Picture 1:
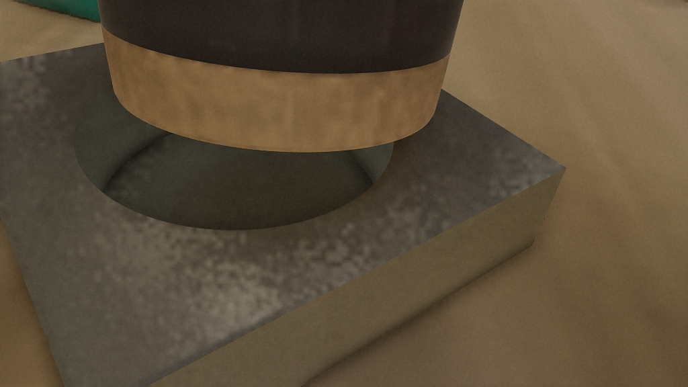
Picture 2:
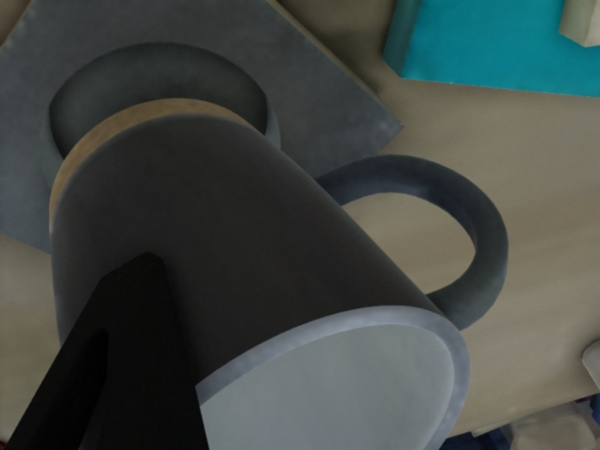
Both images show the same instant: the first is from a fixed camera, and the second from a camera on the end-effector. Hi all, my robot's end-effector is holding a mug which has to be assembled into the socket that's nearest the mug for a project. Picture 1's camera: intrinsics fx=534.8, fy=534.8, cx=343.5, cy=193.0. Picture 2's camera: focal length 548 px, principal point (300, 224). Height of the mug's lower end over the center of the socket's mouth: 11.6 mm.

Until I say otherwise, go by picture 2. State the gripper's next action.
Swing the mug's rear end 11° left and 2° away from the camera, pivoting on its leading end. Move the mug 10.5 mm towards the camera. Then slide it straight in.
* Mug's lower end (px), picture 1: (280, 89)
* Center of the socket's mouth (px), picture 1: (240, 121)
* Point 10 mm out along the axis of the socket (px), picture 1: (239, 87)
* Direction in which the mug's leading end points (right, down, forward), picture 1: [-0.09, 0.88, 0.47]
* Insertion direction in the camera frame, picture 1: [-0.09, 0.76, 0.64]
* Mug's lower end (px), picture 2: (170, 203)
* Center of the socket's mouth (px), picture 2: (166, 158)
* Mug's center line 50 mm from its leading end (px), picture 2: (216, 299)
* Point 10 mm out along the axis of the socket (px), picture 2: (167, 174)
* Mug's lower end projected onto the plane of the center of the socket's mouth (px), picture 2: (168, 184)
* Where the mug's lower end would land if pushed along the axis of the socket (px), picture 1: (279, 130)
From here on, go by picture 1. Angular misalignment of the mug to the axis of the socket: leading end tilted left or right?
Left
